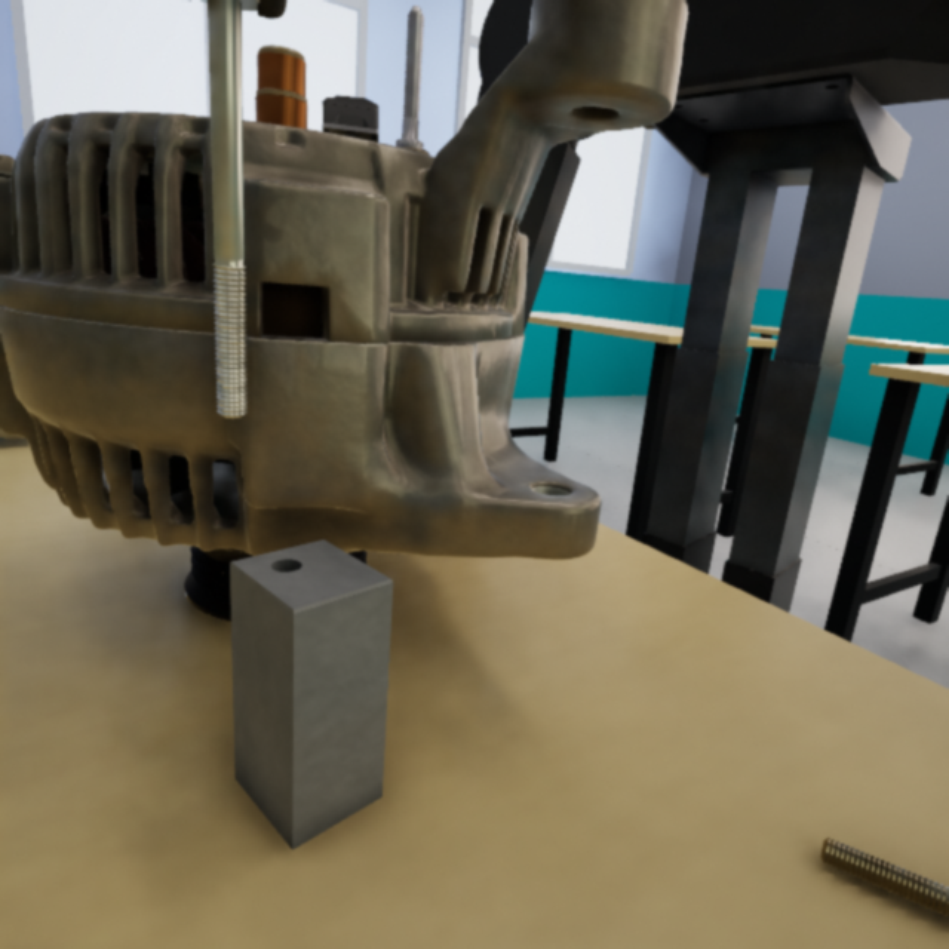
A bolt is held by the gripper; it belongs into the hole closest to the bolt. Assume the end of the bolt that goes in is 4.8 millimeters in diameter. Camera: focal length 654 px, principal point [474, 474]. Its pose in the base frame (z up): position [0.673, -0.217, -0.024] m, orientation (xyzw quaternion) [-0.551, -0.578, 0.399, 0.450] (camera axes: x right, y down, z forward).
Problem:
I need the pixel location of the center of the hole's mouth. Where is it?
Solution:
[286, 565]
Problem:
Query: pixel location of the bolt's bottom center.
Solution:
[232, 415]
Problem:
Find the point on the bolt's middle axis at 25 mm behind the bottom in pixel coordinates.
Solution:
[229, 259]
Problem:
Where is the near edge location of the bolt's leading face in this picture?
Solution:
[231, 419]
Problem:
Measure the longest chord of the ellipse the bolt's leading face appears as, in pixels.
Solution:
31
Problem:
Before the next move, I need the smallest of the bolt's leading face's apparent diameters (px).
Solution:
9
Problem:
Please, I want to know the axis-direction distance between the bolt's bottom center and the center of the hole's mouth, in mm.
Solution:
27.1
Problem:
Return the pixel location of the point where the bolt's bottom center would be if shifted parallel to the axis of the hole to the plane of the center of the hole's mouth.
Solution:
[235, 564]
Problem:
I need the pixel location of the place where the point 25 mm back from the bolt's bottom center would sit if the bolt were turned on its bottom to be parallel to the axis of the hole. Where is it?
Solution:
[228, 258]
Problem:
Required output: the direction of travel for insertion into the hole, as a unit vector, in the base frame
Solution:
[0.00, 0.00, -1.00]
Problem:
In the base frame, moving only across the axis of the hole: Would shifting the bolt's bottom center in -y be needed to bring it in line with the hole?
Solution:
no
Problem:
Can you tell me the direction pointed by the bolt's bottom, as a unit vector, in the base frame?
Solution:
[-0.11, -0.04, -0.99]
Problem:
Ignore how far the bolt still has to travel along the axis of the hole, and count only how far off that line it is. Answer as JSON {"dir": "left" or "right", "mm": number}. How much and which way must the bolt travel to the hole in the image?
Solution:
{"dir": "right", "mm": 8.7}
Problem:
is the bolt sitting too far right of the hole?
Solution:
no
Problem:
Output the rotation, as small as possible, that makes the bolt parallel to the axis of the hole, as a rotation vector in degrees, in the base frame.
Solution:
[2, -6, 0]
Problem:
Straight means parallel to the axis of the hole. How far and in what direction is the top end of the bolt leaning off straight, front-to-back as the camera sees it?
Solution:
7° toward the camera
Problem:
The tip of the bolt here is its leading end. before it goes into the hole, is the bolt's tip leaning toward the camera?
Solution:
no
